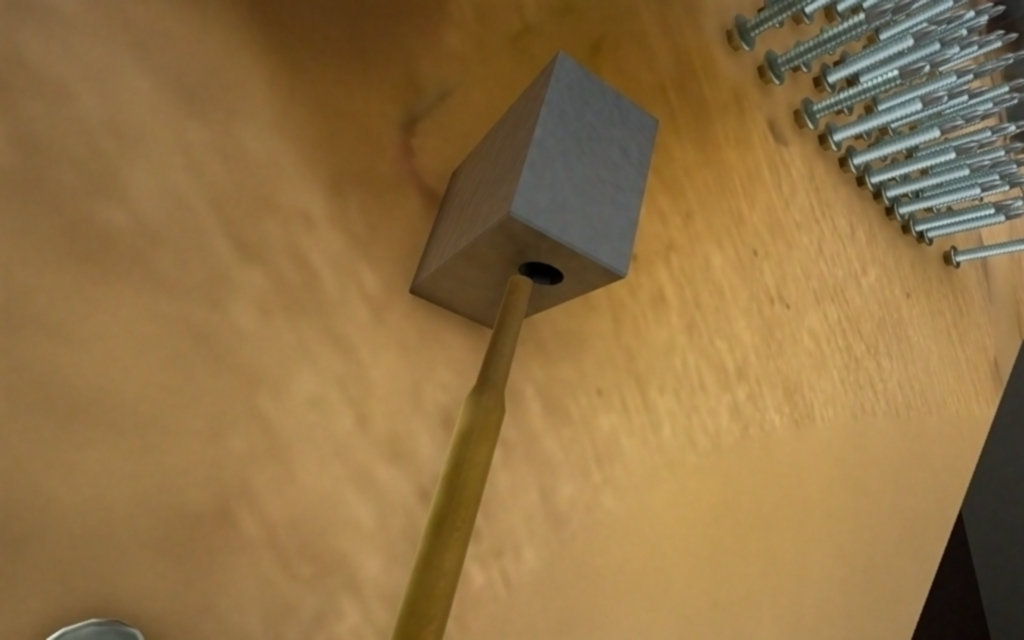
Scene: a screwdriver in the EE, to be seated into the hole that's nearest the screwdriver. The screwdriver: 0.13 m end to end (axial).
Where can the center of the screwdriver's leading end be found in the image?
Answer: [521, 279]
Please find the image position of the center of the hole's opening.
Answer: [540, 273]
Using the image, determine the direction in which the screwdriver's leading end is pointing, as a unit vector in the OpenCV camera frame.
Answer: [0.27, -0.92, 0.27]
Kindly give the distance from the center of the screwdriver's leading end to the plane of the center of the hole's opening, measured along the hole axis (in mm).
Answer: 1.8
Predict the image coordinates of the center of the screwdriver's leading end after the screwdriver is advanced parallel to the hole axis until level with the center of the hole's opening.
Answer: [524, 269]
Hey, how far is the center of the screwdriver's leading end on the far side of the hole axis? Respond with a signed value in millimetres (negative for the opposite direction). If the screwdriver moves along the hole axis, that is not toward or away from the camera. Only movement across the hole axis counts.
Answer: 0.0
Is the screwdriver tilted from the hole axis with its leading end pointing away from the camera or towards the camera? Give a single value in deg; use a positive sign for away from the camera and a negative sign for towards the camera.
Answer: -5
